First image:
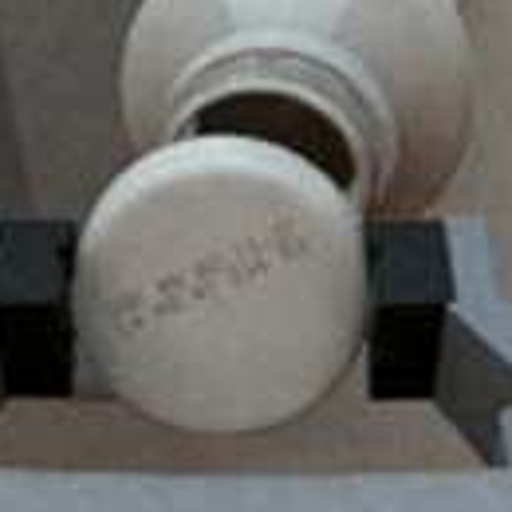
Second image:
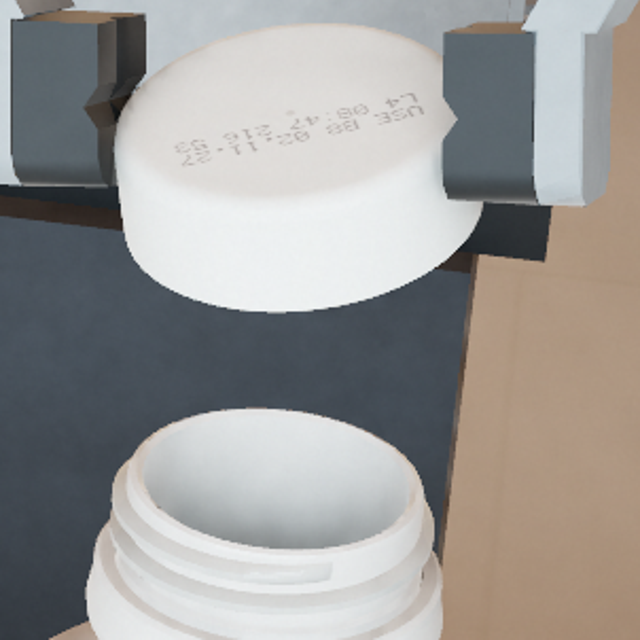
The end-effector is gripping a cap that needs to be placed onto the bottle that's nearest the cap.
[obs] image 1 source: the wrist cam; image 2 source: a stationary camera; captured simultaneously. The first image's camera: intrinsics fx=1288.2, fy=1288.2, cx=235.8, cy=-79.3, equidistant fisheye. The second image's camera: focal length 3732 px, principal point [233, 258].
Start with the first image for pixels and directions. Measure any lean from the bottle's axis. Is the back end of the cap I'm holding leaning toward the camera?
Yes.
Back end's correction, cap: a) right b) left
b
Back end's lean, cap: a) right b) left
a
